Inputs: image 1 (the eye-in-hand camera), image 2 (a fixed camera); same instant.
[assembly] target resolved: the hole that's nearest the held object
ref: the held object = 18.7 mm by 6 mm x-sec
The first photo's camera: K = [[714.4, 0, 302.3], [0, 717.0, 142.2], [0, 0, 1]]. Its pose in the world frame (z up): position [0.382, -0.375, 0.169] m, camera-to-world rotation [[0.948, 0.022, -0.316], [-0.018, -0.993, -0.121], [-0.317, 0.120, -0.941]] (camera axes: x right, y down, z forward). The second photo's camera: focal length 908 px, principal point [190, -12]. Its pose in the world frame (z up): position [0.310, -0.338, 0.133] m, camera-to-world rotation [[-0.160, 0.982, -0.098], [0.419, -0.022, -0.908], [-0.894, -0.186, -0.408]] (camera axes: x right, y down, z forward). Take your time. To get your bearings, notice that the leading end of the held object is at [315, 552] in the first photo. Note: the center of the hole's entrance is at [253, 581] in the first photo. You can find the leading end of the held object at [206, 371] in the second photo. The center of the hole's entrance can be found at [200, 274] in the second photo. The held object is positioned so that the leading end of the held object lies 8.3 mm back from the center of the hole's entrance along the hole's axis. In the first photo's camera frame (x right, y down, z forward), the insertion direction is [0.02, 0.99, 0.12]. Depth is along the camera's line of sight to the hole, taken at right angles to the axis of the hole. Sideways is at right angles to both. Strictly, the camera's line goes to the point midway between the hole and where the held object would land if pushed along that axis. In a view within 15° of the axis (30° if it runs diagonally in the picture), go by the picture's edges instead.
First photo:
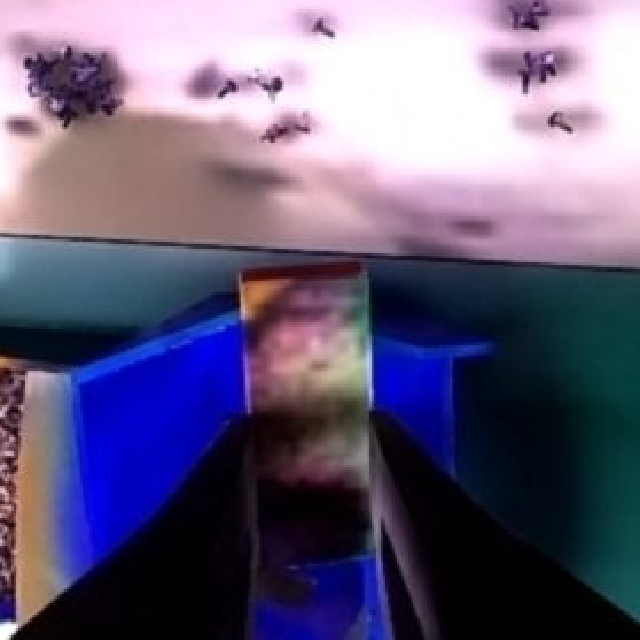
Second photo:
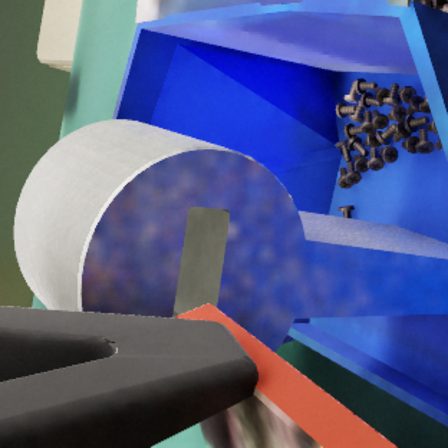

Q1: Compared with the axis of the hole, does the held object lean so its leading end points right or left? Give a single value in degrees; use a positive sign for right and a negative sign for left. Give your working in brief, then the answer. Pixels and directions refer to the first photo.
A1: Leading end at [315, 552]
30 mm back along its center line: [307, 378]
If it were straight, that would be at [312, 372]
The difference has a component of 5.4 px left
At about 6.55 px/mm, that's 5.4 / 6.55 = 0.8 mm
Its back end leans asin(0.8 / 30) = 2° that way, so its leading end points right
Answer: 2
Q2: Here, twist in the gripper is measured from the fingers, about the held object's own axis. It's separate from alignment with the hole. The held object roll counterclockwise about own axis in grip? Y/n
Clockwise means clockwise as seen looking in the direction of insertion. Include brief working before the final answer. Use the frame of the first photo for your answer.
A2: Across its leading end, its midline runs from [256, 559] to [372, 545]
Square in the fingers, that would run from [256, 555] to [373, 550]
So it's rolled about 6° counterclockwise
Answer: Yes
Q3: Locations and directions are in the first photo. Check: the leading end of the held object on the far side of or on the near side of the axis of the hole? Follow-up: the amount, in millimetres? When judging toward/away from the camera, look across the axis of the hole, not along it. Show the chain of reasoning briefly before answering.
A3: The first photo: leading end at [315, 552], hole at [253, 581]
The second photo: leading end at [206, 371], hole at [200, 274]
Let g be the gap along the axis, d the offset away from the first photo's camera, and s the offset to the right in the first photo
s ≈ 10.1 mm
In the first photo it looks 3.2 mm out along the axis: 0.79 g + 0.62 d - 0.03 s = 3.2
In the second photo it looks 10.7 mm across the axis (down is positive): -0.7 d + 0.71 s = 10.7
Solving: g = 8.4 mm, d = -5.0 mm
Answer: 5.0 mm to the near side
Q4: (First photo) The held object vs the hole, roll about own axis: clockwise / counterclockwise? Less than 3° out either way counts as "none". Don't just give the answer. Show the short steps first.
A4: Across its leading end, its midline runs from [256, 559] to [372, 545]
Matched to the hole, that would run from [260, 541] to [372, 564]
So it's rolled about 24° counterclockwise
Answer: Counterclockwise
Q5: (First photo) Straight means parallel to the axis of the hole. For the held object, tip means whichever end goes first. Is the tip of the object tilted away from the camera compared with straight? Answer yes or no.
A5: yes
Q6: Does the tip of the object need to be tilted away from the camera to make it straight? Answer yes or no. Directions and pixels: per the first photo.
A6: no
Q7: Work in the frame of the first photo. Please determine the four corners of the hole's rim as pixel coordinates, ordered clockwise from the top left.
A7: [209, 555], [316, 578], [303, 610], [190, 583]
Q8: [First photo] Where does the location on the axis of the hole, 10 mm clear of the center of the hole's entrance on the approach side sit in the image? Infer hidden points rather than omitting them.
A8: [252, 525]
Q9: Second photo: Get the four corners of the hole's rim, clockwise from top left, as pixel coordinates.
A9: [189, 206], [230, 209], [211, 342], [168, 341]
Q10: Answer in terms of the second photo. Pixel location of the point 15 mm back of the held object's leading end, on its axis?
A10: [251, 415]
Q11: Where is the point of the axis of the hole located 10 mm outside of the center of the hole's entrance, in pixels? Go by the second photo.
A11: [231, 293]
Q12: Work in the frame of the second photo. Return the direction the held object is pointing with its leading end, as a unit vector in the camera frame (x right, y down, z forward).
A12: [-0.35, 0.04, 0.94]
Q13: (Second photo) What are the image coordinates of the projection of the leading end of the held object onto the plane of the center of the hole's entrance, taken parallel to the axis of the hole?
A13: [182, 351]
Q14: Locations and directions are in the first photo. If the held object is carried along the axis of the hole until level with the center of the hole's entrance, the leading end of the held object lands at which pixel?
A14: [316, 600]
